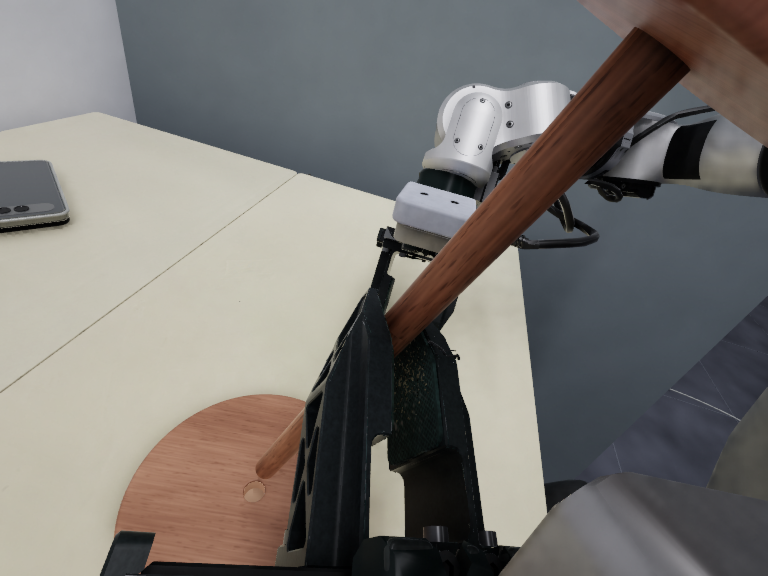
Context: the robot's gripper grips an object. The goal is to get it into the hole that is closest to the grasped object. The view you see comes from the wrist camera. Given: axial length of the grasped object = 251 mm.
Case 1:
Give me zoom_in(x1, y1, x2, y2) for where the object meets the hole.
zoom_in(170, 390, 320, 540)
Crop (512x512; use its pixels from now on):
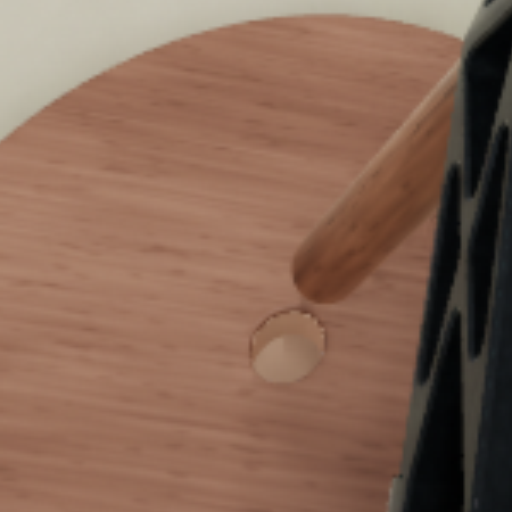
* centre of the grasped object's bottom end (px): (327, 266)
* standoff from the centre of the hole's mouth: 3.31 cm
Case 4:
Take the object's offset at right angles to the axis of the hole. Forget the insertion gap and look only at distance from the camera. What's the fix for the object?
Move it away from the camera.
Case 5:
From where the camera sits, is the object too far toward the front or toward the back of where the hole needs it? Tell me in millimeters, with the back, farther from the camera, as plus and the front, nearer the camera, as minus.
-3.1 mm
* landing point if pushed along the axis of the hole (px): (323, 357)
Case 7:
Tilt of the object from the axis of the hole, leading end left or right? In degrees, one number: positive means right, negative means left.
-15
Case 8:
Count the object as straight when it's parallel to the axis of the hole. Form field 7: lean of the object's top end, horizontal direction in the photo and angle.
Right, 15°
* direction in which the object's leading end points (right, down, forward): [-0.48, 0.60, 0.64]
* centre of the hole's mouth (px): (287, 344)
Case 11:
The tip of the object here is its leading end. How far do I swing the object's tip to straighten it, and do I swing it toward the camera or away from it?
12°, toward the camera
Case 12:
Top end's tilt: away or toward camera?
toward
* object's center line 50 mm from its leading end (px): (427, 161)
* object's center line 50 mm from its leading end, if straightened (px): (333, 94)
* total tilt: 19°
